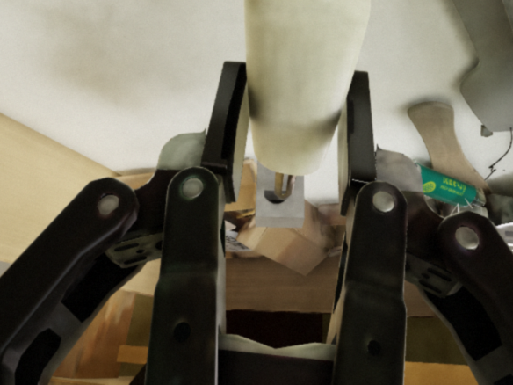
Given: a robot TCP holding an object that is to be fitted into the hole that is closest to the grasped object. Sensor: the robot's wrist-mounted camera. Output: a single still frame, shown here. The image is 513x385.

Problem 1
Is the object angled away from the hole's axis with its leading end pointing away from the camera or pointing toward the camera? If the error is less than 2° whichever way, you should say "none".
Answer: none
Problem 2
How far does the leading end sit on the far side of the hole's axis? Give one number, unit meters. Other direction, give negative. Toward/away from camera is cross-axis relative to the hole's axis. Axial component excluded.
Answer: -0.0032
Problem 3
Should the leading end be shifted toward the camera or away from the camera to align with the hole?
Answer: away
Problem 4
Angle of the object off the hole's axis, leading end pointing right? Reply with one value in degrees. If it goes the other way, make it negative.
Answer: -1
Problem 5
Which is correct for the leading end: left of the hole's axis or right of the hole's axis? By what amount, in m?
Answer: right, 0.0036 m
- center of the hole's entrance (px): (276, 197)
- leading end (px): (283, 198)
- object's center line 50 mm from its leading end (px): (287, 168)
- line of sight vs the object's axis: 15°
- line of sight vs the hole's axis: 16°
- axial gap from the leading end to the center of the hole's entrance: 0.0093 m
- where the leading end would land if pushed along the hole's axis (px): (282, 203)
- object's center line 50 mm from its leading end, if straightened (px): (286, 166)
